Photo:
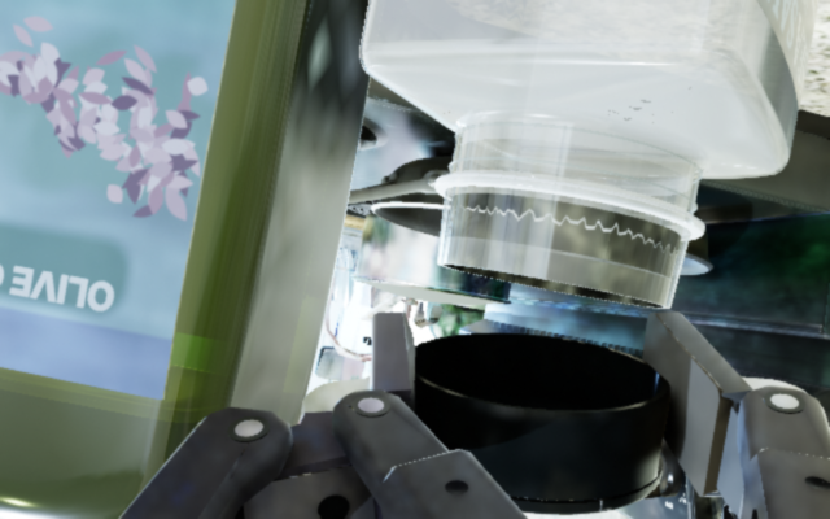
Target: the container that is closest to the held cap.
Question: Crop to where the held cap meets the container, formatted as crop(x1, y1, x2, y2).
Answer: crop(340, 89, 770, 519)
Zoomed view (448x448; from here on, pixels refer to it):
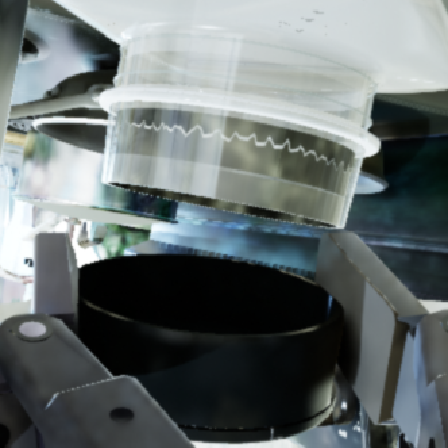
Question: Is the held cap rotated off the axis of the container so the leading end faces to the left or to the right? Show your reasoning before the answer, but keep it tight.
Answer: Leading end at (201, 288)
10 mm back along its center line: (197, 336)
If it were straight, that would be at (192, 338)
The difference has a component of 4.5 px to the right
At about 5.08 px/mm, that's 4.5 / 5.08 = 0.9 mm
Its tail end leans asin(0.9 / 10) = 5° that way, so its leading end points to the left
So: Left
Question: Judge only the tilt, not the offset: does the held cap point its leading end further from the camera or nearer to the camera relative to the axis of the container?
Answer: Nearer
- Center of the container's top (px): (219, 206)
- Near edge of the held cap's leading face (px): (196, 335)
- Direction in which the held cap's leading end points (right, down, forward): [0.05, -0.99, -0.16]
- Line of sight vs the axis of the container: 87°
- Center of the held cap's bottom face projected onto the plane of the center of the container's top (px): (216, 206)
